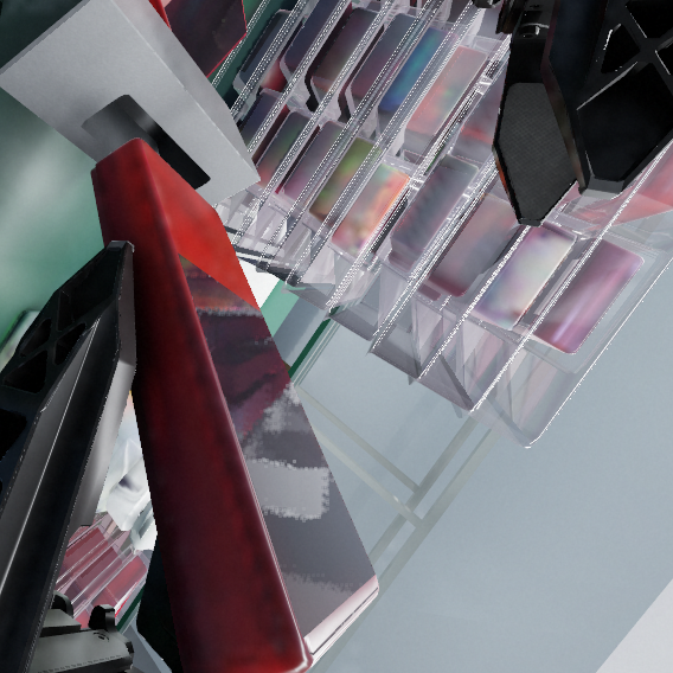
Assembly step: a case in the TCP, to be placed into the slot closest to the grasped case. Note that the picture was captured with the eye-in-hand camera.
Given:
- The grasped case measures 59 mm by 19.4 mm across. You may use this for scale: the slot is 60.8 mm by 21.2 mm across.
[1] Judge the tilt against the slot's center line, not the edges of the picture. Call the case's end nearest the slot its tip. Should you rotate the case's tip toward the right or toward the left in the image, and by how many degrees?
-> Toward the right, 4°
